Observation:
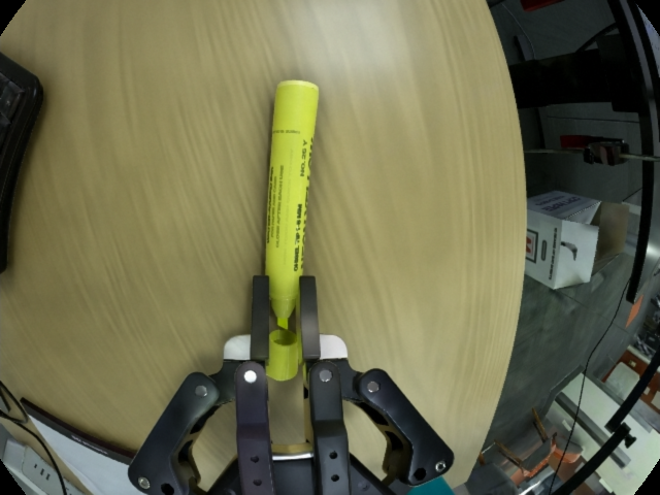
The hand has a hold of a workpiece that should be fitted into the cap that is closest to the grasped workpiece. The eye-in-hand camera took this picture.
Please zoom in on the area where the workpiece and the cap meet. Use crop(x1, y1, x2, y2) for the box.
crop(230, 270, 340, 380)
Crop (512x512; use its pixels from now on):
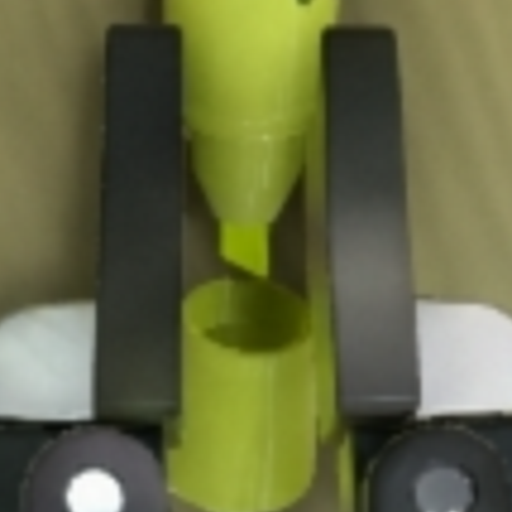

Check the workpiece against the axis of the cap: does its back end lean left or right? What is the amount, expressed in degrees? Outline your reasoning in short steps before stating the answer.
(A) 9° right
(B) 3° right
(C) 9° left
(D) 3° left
Leading end at [253, 271]
20 mm back along its center line: [257, 105]
If it were straight, that would be at [269, 107]
The difference has a component of 12.3 px left
At about 9.88 px/mm, that's 12.3 / 9.88 = 1.2 mm
Its back end leans asin(1.2 / 20) = 3° that way, so its leading end points right
So: D

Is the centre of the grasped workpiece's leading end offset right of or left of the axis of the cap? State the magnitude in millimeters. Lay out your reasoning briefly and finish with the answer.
Leading end at [253, 271], cap at [248, 315]
Gap along the axis ≈ 6.0 mm
Pushed straight in, it lands at [249, 315]
Its miss has a component of 0.7 px right
Scale that way ≈ 9.07 px/mm
Offset = 0.7 / 9.07 = 0.1 mm
So: right, 0.1 mm

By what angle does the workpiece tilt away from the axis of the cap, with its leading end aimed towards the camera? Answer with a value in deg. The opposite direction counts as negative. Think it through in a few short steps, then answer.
If it were straight, the workpiece would be seen about 56° from end-on
It's seen about 56° from end-on
Its back end leans 56 - 56 = 0°
So: 0

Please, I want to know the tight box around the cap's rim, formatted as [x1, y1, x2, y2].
[189, 282, 306, 351]

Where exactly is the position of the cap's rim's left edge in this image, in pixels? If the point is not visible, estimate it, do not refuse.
[189, 308]

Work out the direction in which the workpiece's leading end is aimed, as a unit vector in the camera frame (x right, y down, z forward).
[-0.09, 0.96, 0.27]

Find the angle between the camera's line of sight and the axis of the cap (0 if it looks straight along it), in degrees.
54°
